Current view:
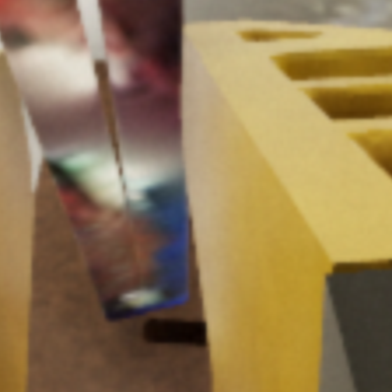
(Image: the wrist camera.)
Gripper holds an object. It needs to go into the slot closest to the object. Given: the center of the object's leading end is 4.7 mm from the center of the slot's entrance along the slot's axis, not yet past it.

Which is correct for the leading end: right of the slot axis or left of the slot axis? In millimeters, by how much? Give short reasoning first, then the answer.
Leading end at (145, 302), slot at (192, 332)
Gap along the axis ≈ 4.7 mm
Pushed straight in, it lands at (148, 323)
Its miss has a component of 43.1 px left
Scale that way ≈ 7.68 px/mm
Offset = 43.1 / 7.68 = 5.6 mm
Final answer: left, 5.6 mm

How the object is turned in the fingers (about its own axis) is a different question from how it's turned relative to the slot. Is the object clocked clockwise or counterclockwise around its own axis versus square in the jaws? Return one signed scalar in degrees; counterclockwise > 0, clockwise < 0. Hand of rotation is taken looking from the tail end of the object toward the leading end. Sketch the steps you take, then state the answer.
Across its leading end, its midline runs from (103, 312) to (188, 292)
Square in the fingers, that would run from (102, 305) to (189, 299)
So it's rolled about 10° counterclockwise
Final answer: +10

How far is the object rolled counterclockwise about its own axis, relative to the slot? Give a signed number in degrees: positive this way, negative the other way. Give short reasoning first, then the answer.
Across its leading end, its midline runs from (103, 312) to (188, 292)
Matched to the slot, that would run from (102, 298) to (189, 305)
So it's rolled about 19° counterclockwise
Final answer: +19

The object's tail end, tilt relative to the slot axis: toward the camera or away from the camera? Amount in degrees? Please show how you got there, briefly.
If it were straight, the object would be seen about 37° from end-on
It's seen about 17° from end-on
Its tail end leans 37 - 17 = 20° toward the camera, so its leading end points away from the camera
Final answer: toward, 20 degrees

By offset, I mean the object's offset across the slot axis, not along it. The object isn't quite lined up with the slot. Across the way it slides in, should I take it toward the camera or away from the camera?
toward

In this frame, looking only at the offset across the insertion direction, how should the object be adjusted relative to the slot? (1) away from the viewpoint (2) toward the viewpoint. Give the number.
2

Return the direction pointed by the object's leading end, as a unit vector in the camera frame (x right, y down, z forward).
[0.08, 0.31, 0.95]
